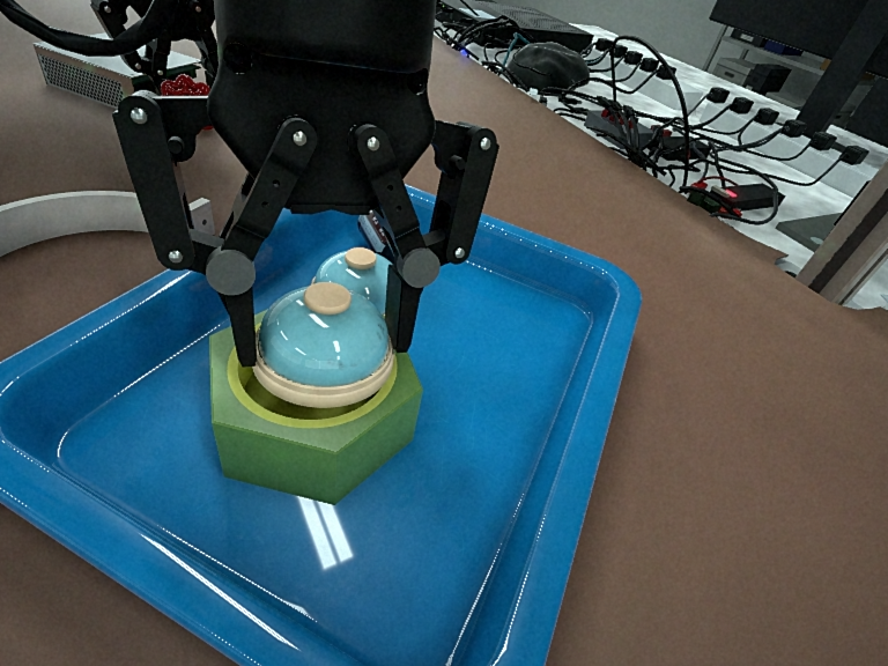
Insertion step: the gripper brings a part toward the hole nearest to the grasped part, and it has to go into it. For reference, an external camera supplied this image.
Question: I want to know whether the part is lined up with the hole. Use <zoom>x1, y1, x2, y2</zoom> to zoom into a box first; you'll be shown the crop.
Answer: <zoom>190, 190, 500, 500</zoom>
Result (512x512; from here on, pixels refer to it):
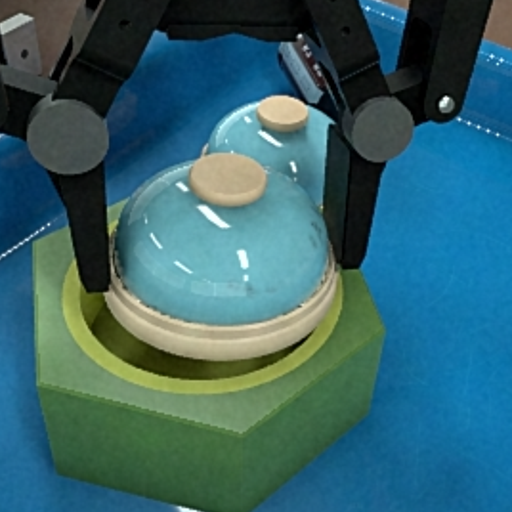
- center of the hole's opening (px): (208, 284)
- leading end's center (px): (222, 280)
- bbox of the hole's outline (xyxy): [79, 206, 327, 380]
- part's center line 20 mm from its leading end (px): (225, 227)
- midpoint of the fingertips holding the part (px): (225, 277)
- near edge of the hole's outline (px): (207, 380)
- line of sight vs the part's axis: 48°
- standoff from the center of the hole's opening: 2.4 mm
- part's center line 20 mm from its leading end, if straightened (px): (223, 230)
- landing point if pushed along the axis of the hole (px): (222, 285)

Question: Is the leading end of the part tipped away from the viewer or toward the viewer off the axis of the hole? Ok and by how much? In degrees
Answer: 3° toward

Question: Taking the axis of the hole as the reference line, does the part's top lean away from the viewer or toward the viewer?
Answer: away

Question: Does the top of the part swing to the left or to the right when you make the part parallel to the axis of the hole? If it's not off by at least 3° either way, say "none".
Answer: none

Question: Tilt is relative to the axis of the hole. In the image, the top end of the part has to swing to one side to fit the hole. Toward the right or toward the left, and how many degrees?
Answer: Toward the left, 2°
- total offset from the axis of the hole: 4.2 mm
